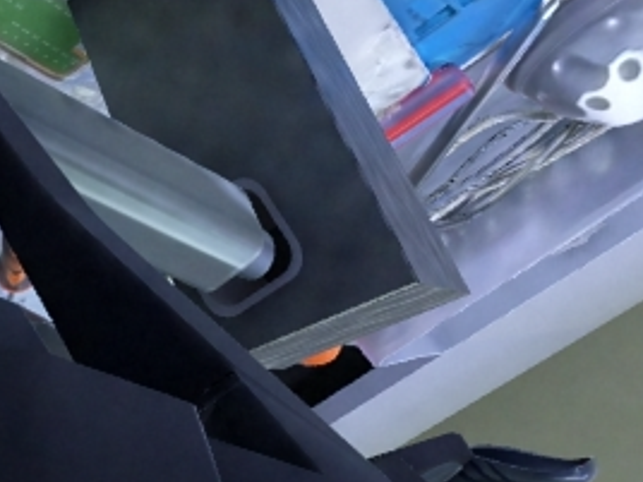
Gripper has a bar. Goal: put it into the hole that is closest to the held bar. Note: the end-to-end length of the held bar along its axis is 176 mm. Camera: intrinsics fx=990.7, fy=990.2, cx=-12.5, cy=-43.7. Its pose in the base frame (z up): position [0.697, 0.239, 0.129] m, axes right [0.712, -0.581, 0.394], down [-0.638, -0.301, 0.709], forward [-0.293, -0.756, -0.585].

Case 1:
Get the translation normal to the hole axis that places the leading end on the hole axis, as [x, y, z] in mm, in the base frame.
[-3.2, 0.0, -3.9]

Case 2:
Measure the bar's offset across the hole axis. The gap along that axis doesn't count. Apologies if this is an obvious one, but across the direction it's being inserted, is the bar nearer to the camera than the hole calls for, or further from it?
nearer

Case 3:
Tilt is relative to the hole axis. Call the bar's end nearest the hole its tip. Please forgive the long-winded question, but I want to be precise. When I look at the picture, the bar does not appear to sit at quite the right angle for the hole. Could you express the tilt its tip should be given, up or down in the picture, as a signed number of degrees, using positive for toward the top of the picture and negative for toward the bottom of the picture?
+10°

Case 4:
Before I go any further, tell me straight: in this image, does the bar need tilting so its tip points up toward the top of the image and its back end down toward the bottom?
Yes

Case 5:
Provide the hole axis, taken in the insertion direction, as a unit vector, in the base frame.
[0.00, -1.00, 0.00]

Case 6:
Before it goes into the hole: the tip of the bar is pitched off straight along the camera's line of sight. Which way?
Toward the lens

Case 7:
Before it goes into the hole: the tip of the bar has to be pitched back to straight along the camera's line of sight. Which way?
Away from the lens

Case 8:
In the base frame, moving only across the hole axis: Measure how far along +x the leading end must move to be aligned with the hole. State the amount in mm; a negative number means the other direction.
-3.2

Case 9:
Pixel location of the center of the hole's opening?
[234, 246]

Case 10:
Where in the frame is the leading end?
[253, 254]

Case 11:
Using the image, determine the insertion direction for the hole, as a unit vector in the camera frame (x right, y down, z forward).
[0.58, 0.30, 0.76]

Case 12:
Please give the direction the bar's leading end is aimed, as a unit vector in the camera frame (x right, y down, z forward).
[0.75, 0.45, 0.49]

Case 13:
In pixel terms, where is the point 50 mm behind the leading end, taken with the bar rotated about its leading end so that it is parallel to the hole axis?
[127, 229]

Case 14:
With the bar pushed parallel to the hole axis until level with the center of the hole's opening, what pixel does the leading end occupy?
[259, 255]
